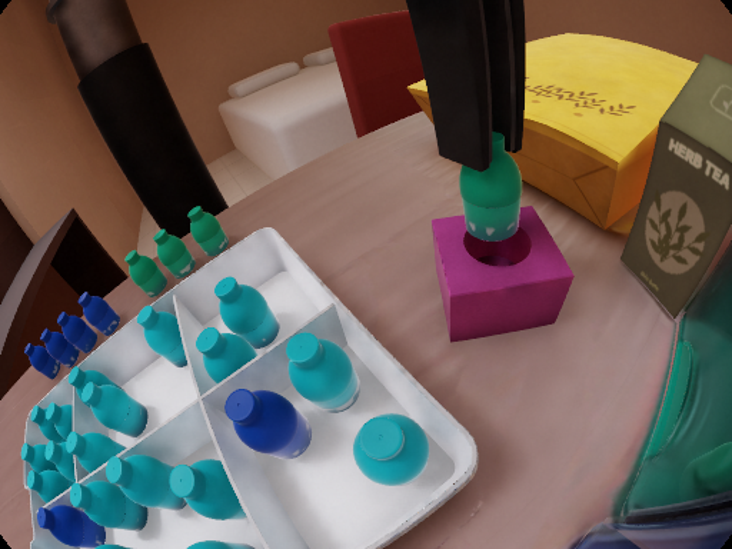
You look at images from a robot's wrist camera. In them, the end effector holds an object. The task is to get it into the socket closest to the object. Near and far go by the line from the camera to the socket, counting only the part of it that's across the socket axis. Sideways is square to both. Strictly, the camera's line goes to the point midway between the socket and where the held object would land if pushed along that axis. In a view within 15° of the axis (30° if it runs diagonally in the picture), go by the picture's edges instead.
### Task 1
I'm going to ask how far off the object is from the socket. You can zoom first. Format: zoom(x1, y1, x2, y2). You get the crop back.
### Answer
zoom(410, 130, 560, 280)
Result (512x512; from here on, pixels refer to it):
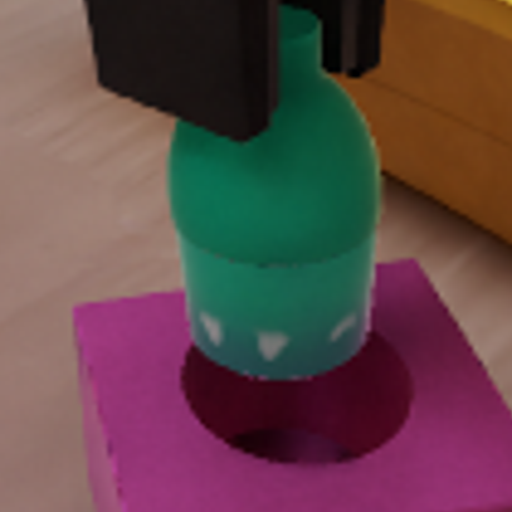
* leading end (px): (278,325)
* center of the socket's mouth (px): (297,378)
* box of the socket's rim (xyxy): [181, 305, 412, 465]
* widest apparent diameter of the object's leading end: 180 px
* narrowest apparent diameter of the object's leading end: 109 px
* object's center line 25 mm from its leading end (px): (272,150)
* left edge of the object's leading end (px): (189,322)
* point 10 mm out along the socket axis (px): (302,319)
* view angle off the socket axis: 48°
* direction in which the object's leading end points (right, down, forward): [0.26, 0.71, 0.66]
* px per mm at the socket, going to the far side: 5.0
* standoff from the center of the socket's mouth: 7.8 mm
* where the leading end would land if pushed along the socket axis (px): (275,371)

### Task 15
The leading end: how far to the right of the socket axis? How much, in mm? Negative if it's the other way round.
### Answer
-3.1

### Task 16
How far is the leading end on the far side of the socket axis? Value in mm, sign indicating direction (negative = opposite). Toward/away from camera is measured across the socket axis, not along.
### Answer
1.1

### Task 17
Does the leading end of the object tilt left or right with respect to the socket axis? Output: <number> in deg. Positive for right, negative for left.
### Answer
4

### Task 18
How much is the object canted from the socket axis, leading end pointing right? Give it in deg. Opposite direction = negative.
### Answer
4
